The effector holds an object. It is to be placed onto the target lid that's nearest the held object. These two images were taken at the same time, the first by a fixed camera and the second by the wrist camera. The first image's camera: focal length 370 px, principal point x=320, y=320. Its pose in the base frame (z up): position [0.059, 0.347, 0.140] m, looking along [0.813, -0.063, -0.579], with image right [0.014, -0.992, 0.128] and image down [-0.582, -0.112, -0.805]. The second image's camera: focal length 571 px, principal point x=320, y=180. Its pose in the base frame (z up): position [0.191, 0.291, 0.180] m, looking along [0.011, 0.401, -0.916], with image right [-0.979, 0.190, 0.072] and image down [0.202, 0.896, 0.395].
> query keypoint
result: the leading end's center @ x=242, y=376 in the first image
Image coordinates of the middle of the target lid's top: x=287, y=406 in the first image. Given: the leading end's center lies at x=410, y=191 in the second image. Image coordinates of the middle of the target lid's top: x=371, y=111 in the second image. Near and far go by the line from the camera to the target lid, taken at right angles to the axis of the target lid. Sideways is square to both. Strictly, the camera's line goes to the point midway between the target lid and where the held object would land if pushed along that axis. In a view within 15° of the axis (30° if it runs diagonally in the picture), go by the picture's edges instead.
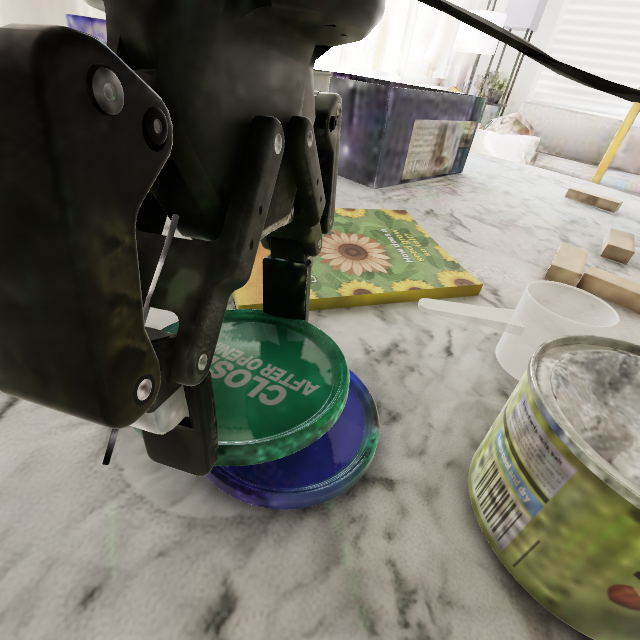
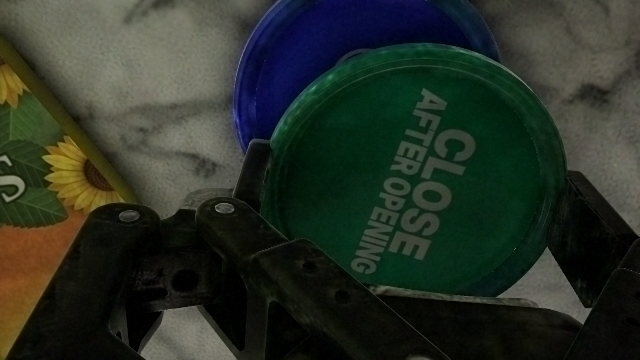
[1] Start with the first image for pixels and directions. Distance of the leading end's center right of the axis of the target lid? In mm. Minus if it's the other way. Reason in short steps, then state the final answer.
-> Leading end at x=242, y=376, target lid at x=287, y=406
Gap along the axis ≈ 21.2 mm
Pushed straight on, it lands at x=242, y=410
Its miss has a component of 44.7 px left
Scale that way ≈ 2.24 px/mm
Offset = 44.7 / 2.24 = 20.0 mm
Final answer: -20.0
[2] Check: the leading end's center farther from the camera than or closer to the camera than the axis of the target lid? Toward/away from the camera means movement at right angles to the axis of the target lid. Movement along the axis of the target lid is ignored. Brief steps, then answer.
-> The first image: leading end at x=242, y=376, target lid at x=287, y=406
The second image: leading end at x=410, y=191, target lid at x=371, y=111
Let g be the gap along the axis, d the offset away from the first image's camera, and s the offset to the right in the first image
s ≈ -19.9 mm
In the first image it looks 10.1 mm out along the axis: 0.66 g + 0.75 d + 0.07 s = 10.1
In the second image it looks -1.4 mm across the axis (right is positive): -0.97 d + 0.23 s = -1.4
Solving: g = 21.1 mm, d = -3.3 mm
Final answer: Closer
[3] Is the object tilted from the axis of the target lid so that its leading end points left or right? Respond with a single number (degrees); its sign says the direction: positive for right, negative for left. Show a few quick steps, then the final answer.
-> Leading end at x=242, y=376
10 mm back along its center line: x=242, y=356
If it were straight, that would be at x=242, y=358
The difference has a component of 0.7 px left
At about 2.58 px/mm, that's 0.7 / 2.58 = 0.3 mm
Its back end leans asin(0.3 / 10) = 2° that way, so its leading end points right
Final answer: 2
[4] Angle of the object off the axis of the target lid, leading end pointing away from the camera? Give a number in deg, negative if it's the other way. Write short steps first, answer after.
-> If it were straight, the object would be seen about 45° from end-on
It's seen about 50° from end-on
Its back end leans 50 - 45 = 5° farther from the camera, so its leading end points closer to the camera
Final answer: -5
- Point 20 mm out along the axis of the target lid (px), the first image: x=291, y=375
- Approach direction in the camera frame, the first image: [-0.13, 0.81, 0.58]
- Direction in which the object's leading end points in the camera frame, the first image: [-0.10, 0.86, 0.51]
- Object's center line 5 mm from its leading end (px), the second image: x=412, y=199
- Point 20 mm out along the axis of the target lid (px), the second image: x=382, y=131
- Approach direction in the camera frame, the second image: [-0.07, -0.39, 0.92]
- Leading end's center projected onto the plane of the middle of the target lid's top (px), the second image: x=396, y=164
